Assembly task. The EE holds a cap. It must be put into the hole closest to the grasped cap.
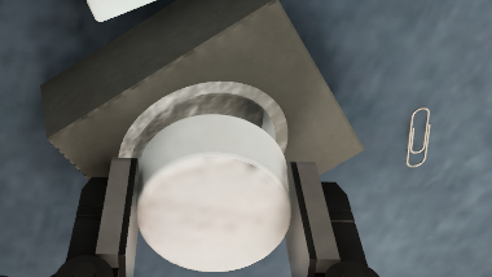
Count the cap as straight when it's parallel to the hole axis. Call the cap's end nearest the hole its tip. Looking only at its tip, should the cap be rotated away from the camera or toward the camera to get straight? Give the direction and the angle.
Toward the camera, 9°
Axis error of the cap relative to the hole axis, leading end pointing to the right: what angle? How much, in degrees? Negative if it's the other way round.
12
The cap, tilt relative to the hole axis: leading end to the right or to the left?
Right
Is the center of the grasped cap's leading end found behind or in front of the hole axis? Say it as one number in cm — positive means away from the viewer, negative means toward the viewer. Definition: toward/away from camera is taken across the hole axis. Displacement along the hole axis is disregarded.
0.18
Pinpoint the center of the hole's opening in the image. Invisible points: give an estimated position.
(204, 152)
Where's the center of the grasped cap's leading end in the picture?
(212, 174)
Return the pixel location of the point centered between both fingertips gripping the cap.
(212, 199)
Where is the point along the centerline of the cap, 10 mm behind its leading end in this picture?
(212, 199)
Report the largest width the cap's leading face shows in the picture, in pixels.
148
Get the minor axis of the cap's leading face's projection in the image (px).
116
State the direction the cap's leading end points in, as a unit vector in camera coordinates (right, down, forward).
[0.03, -0.50, 0.87]
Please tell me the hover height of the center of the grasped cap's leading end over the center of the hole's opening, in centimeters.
0.73
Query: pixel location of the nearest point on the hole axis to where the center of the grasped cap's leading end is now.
(211, 170)
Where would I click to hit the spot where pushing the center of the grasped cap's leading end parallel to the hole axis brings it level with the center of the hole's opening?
(205, 156)
